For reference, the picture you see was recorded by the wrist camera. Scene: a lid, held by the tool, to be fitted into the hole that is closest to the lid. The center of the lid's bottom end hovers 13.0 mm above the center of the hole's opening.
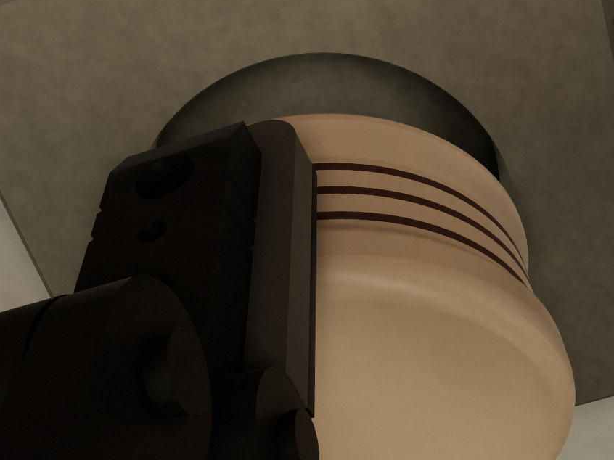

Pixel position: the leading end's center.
(320, 282)
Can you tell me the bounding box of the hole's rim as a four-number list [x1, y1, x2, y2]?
[128, 52, 519, 406]
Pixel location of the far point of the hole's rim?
(321, 406)
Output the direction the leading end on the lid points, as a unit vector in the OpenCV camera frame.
[-0.10, -0.63, 0.77]
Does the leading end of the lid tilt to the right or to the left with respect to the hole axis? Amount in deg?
4 degrees left
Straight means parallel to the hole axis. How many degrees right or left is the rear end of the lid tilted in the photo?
4° right.
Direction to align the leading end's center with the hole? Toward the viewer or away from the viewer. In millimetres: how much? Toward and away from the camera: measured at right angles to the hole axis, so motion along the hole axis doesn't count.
0 mm
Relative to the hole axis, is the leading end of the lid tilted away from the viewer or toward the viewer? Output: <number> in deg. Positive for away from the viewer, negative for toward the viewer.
-18
